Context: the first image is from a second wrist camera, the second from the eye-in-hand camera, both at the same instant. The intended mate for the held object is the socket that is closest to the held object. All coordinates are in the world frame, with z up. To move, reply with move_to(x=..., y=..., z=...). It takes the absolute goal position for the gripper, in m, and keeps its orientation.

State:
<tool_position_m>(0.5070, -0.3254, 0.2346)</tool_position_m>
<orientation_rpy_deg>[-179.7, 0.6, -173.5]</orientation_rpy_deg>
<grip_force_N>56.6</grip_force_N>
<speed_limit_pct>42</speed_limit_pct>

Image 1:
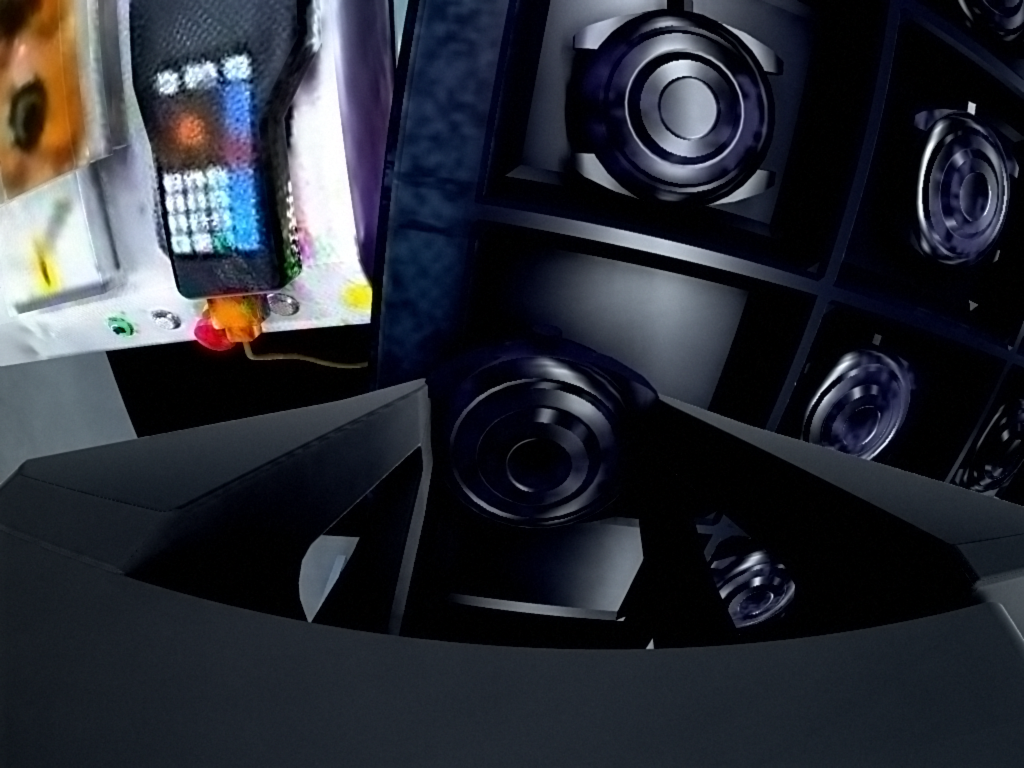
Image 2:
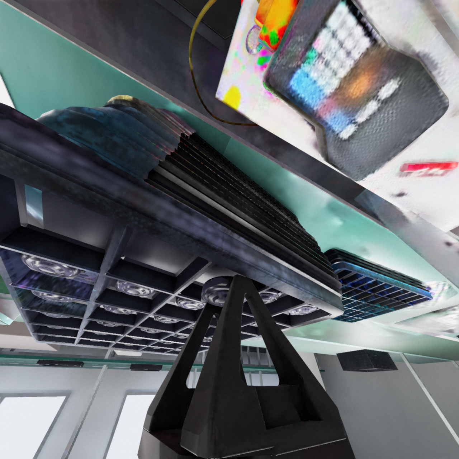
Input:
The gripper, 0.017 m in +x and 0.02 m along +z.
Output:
move_to(x=0.5240, y=-0.3254, z=0.2546)
